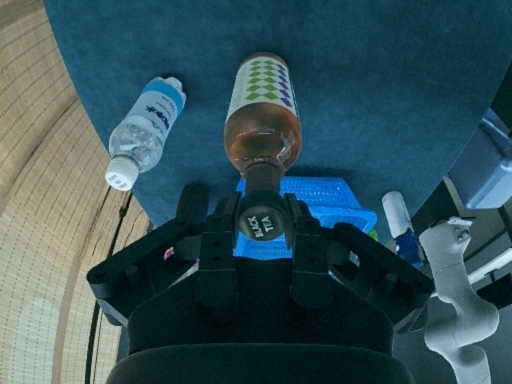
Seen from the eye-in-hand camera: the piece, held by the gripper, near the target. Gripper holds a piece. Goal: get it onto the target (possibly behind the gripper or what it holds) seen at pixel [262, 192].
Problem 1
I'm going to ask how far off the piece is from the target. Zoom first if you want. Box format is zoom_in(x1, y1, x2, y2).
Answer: zoom_in(200, 150, 300, 250)
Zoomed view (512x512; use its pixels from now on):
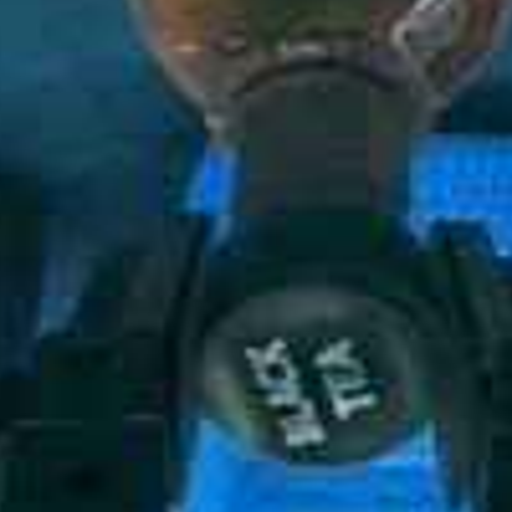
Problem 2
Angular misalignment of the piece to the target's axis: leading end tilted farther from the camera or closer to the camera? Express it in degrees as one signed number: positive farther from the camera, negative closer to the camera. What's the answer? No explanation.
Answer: 21
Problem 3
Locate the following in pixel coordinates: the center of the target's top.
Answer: [317, 217]
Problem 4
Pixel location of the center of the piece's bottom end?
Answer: [321, 300]
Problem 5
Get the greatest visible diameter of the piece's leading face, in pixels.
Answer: 241 px
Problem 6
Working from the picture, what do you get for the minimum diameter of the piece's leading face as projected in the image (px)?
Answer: 195 px
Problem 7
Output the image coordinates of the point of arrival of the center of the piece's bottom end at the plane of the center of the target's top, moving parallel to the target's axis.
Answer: [322, 217]
